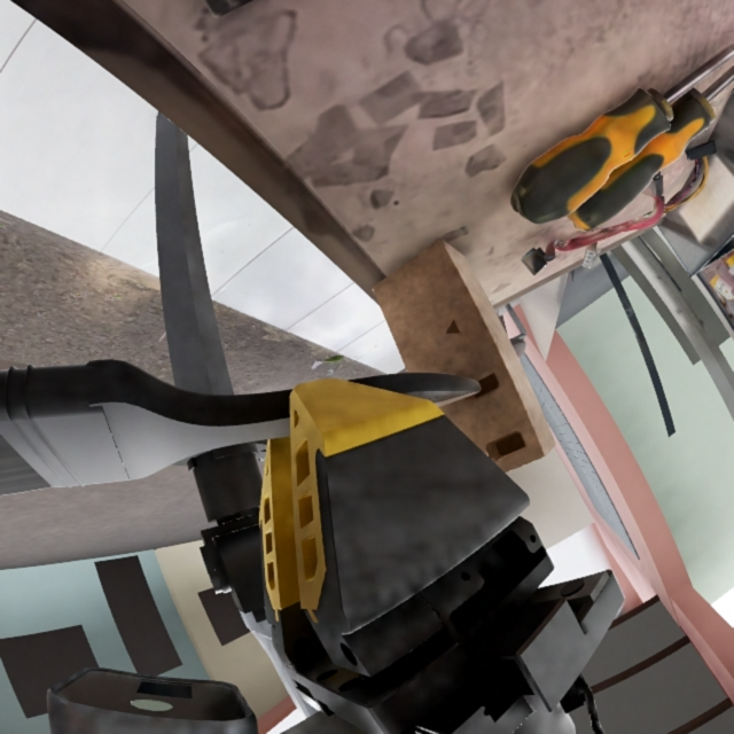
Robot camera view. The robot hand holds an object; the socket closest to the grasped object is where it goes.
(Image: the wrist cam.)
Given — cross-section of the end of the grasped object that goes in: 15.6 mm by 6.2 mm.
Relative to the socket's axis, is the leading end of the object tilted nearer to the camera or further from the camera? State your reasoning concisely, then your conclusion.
If it were straight, the object would be seen about 20° from end-on
It's seen about 40° from end-on
Its back end leans 40 - 20 = 20° further from the camera, so its leading end points nearer to the camera
Answer: nearer
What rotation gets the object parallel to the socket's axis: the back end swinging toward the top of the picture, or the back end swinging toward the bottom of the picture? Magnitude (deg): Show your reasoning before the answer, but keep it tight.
Leading end at [478, 386]
50 mm back along its center line: [394, 399]
If it were straight, that would be at [430, 388]
The difference has a component of 9.9 px toward the bottom of the picture
At about 2.73 px/mm, that's 9.9 / 2.73 = 3.6 mm
Its back end leans asin(3.6 / 50) = 4° that way, so its leading end points toward the top of the picture
Answer: up, 4 deg
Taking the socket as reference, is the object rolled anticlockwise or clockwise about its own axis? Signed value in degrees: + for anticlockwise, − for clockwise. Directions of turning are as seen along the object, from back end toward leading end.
6
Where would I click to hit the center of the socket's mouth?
[479, 386]
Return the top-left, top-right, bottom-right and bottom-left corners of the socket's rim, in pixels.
[459, 385], [492, 368], [500, 386], [466, 403]
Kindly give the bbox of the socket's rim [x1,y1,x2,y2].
[459, 368, 500, 403]
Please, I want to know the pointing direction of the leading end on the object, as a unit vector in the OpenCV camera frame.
[0.83, -0.07, 0.55]
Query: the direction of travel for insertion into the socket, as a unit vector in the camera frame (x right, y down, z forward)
[0.60, 0.03, 0.80]
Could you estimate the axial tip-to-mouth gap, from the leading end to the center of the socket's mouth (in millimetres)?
2.3 mm
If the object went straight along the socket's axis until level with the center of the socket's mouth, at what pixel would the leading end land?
[479, 386]
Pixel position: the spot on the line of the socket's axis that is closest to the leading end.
[478, 386]
